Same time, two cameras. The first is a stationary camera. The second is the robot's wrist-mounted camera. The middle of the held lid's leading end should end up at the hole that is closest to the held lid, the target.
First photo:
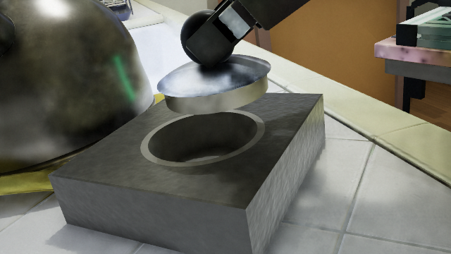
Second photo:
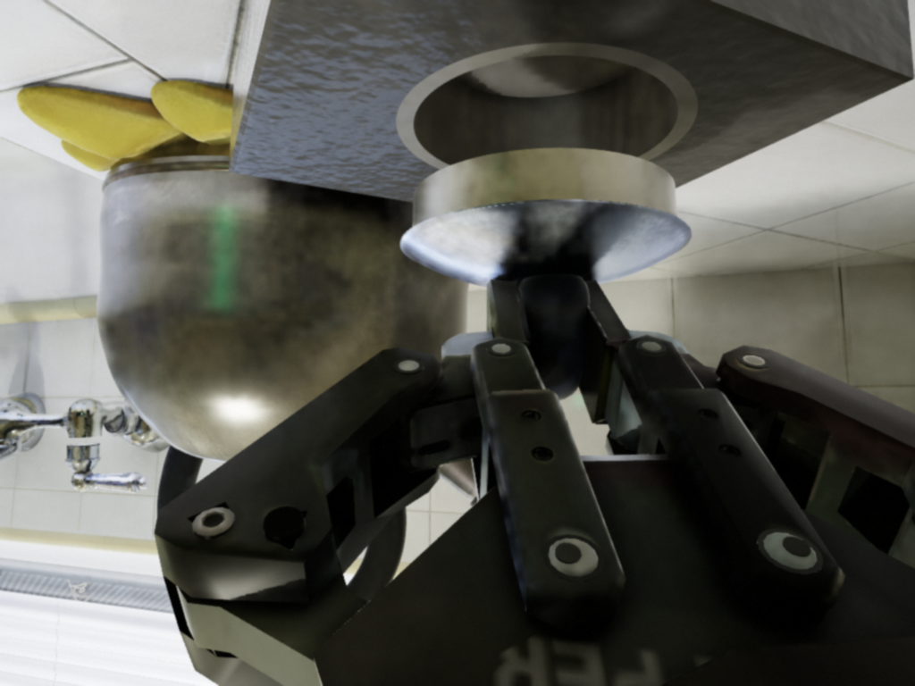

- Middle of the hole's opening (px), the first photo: x=202, y=134
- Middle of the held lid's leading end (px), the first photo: x=217, y=93
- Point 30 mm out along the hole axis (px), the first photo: x=194, y=93
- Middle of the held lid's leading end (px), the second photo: x=540, y=201
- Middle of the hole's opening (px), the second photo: x=542, y=130
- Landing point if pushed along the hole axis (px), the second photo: x=540, y=105
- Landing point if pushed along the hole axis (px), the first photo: x=223, y=129
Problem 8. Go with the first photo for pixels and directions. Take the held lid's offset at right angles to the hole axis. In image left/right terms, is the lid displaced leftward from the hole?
No
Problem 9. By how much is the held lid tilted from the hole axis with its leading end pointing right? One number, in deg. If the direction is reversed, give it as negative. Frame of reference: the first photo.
1
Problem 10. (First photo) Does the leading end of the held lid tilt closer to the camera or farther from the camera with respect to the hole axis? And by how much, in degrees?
0°
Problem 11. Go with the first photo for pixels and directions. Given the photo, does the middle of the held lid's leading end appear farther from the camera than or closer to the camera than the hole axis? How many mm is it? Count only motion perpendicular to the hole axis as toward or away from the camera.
0.4 mm farther
